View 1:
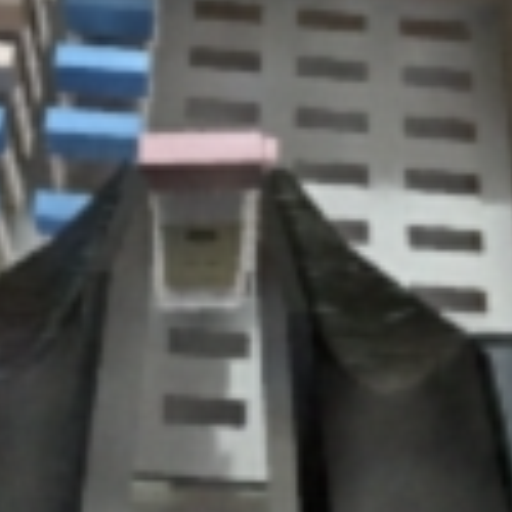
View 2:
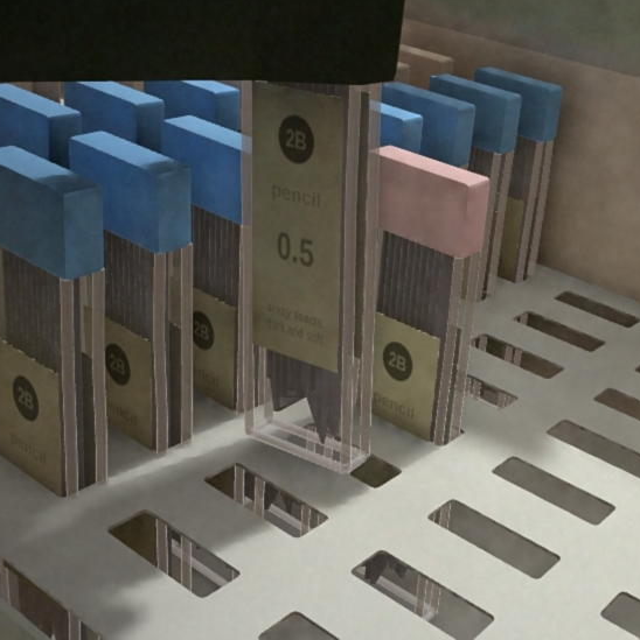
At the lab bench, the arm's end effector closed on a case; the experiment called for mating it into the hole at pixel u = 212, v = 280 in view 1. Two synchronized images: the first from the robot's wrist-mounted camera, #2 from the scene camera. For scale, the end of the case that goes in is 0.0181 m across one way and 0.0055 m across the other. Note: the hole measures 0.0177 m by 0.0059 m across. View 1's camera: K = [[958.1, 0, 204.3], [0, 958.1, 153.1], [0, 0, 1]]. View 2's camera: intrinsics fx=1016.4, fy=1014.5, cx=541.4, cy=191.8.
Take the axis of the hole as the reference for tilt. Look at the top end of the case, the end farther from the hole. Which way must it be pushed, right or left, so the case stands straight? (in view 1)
Right
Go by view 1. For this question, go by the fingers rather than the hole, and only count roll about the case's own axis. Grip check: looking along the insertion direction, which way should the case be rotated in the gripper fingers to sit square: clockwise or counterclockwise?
Clockwise
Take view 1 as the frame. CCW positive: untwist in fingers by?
-3°
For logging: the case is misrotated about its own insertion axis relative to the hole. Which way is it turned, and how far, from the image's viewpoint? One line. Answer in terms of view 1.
counterclockwise 5 degrees
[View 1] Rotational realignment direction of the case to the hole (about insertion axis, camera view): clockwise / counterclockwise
clockwise
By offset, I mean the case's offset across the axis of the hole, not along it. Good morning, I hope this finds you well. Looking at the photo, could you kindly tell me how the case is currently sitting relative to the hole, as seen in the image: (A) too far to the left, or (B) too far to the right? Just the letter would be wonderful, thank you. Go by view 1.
A
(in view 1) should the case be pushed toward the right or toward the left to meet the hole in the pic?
toward the right
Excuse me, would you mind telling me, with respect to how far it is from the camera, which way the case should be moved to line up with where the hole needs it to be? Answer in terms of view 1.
Farther from the camera
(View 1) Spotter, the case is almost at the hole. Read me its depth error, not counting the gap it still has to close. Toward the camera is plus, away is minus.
+5.0 mm
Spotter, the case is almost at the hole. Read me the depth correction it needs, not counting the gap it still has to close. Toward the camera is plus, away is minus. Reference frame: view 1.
-5.0 mm
